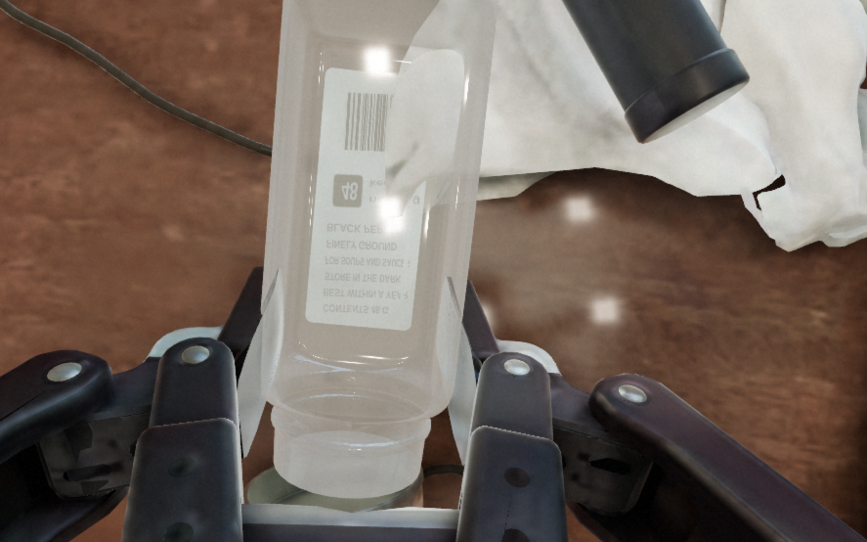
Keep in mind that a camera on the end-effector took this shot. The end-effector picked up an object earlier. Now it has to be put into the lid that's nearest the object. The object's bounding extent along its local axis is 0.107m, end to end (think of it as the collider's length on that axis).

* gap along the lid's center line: 4.8 mm
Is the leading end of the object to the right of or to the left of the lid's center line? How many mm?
right, 3.8 mm
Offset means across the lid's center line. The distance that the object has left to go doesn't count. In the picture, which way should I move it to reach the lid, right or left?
left
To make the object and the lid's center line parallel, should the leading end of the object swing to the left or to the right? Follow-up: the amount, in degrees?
right, 10 deg
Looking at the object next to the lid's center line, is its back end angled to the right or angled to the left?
right
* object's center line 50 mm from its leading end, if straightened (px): (330, 261)
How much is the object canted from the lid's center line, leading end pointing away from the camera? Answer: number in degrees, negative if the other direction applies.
7
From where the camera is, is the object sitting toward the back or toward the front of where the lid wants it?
front
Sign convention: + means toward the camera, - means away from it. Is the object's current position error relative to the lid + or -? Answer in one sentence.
The error is +.
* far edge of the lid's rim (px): (333, 453)
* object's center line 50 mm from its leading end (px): (366, 261)
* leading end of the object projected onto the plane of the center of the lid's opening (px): (349, 480)
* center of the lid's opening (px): (334, 478)
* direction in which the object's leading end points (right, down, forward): [-0.10, 0.99, 0.11]
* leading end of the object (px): (347, 461)
